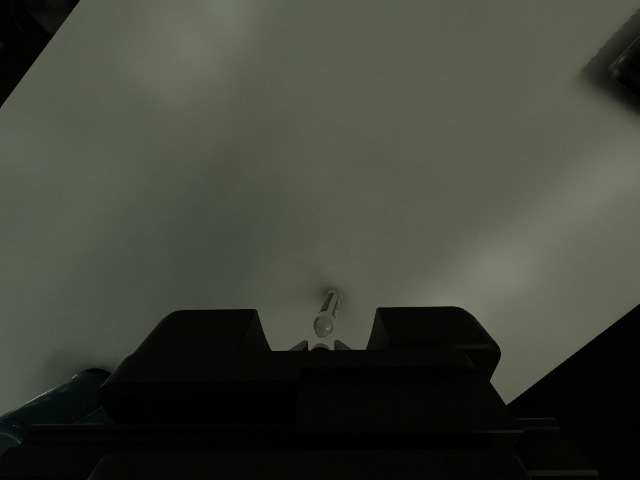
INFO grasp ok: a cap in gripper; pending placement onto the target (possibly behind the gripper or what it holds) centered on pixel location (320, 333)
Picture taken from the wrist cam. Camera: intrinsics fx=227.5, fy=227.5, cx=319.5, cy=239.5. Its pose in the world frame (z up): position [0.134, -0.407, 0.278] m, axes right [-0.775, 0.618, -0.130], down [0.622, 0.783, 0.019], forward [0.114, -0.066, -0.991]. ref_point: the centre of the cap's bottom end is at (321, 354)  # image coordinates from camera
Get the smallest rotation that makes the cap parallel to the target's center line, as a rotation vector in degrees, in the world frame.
[-8, 11, 0]
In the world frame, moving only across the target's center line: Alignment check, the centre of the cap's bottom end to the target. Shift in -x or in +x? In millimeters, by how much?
-x, 1.6 mm
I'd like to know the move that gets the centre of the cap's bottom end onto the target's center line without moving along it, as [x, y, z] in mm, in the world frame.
[-1.6, -6.5, 0.0]
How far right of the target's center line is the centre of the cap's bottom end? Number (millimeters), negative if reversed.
4.2
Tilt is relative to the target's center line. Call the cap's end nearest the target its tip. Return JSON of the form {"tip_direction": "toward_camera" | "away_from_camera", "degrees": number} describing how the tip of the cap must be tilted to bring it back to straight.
{"tip_direction": "toward_camera", "degrees": 14}
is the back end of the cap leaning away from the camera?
no
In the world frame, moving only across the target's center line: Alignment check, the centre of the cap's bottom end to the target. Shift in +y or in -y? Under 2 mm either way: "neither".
-y
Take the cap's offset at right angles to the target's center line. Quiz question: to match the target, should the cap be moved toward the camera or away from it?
Toward it
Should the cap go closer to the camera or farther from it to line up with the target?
Closer
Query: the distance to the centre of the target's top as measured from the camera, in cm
18.8 cm
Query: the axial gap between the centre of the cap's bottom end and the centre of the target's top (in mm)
18.6 mm
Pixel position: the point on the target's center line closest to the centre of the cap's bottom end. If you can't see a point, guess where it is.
(317, 345)
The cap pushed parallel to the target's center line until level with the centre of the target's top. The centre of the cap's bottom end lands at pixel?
(324, 342)
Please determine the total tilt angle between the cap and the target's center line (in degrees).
14°
